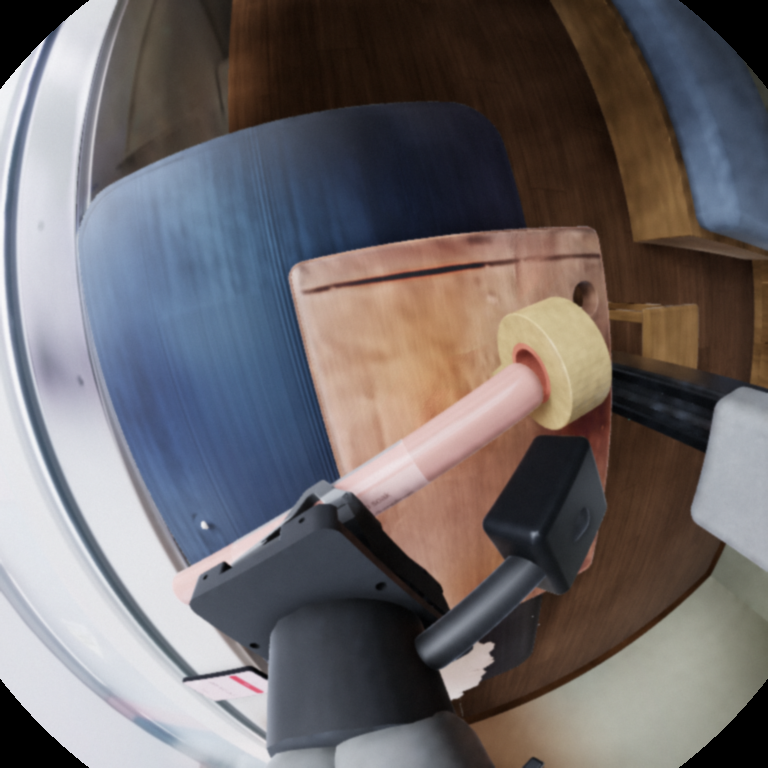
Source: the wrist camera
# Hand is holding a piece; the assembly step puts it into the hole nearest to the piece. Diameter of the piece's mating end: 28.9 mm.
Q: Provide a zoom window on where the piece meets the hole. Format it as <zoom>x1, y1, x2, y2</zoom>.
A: <zoom>310, 280, 590, 560</zoom>
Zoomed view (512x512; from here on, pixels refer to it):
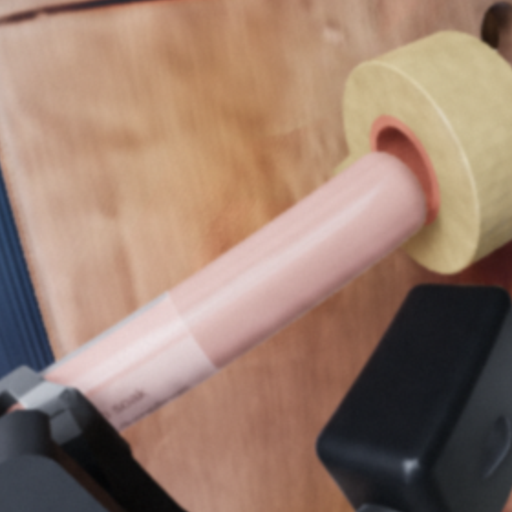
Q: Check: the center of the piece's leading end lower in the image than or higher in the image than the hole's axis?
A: Lower
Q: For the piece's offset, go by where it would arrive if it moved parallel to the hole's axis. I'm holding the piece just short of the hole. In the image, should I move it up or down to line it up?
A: up
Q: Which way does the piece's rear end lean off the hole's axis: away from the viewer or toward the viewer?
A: Away
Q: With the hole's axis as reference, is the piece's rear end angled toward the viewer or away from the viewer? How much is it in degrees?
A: Away, 9°
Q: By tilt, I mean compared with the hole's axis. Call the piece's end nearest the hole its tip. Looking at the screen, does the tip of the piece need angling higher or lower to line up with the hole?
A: Lower
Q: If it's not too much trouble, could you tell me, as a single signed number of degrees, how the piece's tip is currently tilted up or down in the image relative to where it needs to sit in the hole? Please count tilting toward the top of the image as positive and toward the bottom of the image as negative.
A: +10°
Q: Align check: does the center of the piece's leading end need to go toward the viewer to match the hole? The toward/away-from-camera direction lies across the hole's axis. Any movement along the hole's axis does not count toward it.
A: No
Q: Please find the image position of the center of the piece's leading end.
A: [411, 178]
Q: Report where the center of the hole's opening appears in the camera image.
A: [403, 170]
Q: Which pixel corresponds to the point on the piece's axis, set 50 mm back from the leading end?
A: [282, 271]
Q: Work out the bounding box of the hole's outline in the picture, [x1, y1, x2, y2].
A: [376, 126, 432, 215]
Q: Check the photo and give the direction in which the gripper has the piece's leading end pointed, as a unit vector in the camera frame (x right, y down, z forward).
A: [0.82, -0.56, -0.06]
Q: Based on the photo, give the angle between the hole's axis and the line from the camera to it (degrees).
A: 62°
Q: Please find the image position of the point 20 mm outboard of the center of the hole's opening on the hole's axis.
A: [353, 195]
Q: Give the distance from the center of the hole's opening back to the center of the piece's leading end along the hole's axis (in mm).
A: 2.2 mm
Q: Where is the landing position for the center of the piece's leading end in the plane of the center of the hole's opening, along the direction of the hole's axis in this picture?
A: [416, 175]
